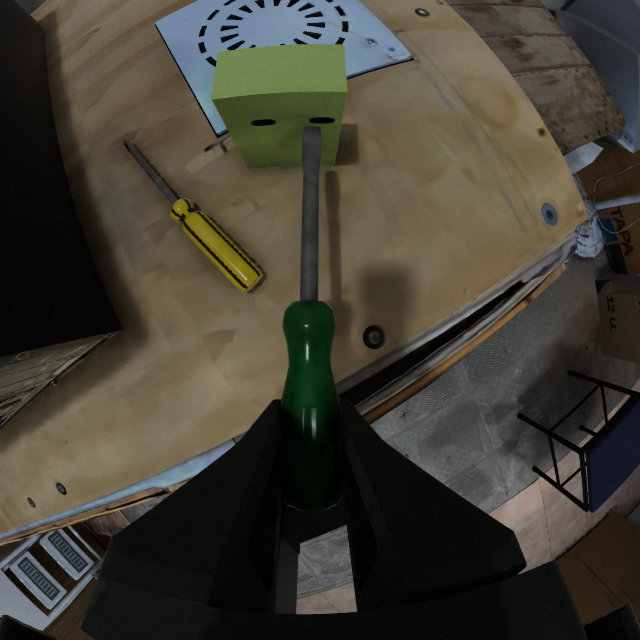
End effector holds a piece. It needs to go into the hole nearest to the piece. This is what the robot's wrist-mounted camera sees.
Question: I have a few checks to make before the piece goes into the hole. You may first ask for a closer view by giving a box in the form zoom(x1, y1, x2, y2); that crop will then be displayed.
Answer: zoom(240, 90, 360, 210)
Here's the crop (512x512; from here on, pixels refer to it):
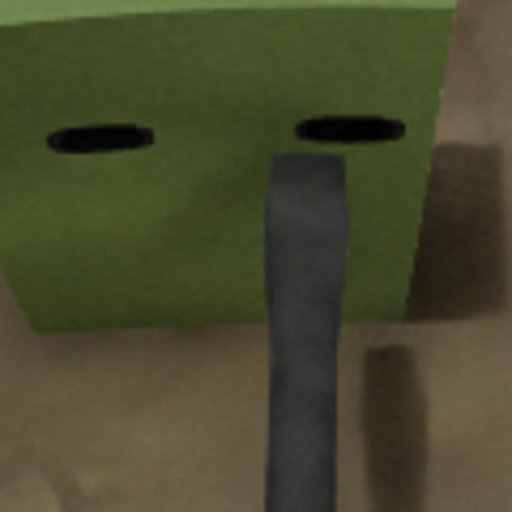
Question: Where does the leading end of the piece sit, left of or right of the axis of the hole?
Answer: Left
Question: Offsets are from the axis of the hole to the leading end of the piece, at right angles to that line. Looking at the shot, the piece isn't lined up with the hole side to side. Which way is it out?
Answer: Left
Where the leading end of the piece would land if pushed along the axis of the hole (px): [307, 114]
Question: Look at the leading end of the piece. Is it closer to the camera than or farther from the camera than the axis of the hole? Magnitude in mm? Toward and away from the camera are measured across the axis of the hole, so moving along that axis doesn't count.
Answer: Closer, 3.4 mm
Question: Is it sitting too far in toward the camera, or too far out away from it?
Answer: Too far in toward the camera
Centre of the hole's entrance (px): [350, 129]
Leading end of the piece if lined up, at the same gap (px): [351, 171]
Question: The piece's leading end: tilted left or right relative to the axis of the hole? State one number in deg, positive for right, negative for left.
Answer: 0
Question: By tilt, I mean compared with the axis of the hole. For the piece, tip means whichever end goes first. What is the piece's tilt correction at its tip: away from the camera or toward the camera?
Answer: The tip needs 13° toward the camera.
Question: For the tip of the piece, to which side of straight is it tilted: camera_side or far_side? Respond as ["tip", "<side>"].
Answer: ["tip", "far_side"]
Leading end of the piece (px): [307, 156]
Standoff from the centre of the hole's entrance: 5.3 mm
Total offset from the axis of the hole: 5.6 mm
